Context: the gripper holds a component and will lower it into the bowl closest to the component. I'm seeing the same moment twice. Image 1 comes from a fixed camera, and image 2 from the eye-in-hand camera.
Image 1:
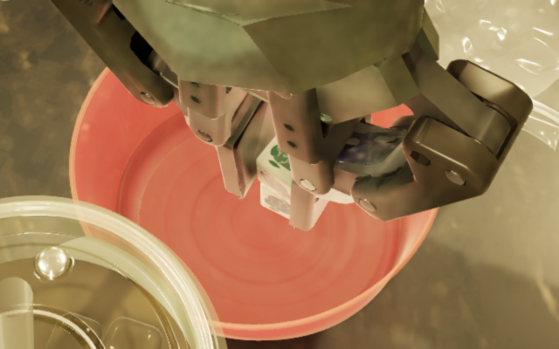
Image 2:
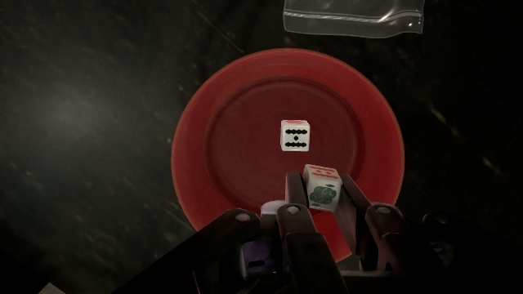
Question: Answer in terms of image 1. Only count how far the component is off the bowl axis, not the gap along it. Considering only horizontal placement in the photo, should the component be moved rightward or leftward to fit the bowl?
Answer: It should be moved leftward.

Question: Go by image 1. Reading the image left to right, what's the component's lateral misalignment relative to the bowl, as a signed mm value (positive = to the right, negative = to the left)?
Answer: +11.2 mm

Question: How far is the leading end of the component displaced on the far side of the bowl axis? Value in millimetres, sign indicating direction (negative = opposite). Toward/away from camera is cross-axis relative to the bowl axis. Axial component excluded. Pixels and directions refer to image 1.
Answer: -11.1
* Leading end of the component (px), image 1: (292, 176)
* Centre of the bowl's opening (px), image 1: (256, 153)
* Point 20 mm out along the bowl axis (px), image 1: (254, 120)
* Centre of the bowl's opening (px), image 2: (286, 169)
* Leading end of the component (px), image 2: (317, 180)
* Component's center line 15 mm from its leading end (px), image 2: (322, 193)
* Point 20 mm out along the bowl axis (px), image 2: (289, 182)
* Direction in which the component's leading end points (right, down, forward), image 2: [-0.01, -0.32, 0.95]
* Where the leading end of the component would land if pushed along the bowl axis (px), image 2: (316, 177)
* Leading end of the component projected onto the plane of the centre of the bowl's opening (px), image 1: (292, 183)
